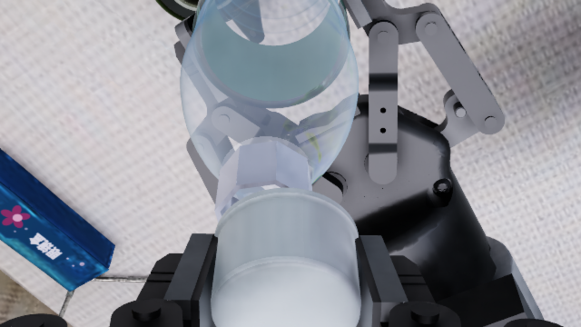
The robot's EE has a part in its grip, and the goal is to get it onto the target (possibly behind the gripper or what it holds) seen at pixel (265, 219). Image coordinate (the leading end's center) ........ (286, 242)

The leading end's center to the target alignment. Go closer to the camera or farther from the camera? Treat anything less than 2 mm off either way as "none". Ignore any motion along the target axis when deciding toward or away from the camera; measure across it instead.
farther
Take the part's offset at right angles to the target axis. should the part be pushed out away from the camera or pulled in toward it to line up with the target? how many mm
pushed out away from the camera, 9 mm
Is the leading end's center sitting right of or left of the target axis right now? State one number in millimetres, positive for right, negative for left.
+6
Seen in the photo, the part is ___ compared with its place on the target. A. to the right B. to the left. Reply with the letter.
A
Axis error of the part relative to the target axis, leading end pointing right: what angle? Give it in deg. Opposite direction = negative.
0
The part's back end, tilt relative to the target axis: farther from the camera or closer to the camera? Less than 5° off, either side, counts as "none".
none
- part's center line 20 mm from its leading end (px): (285, 308)
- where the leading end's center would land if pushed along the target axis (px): (286, 193)
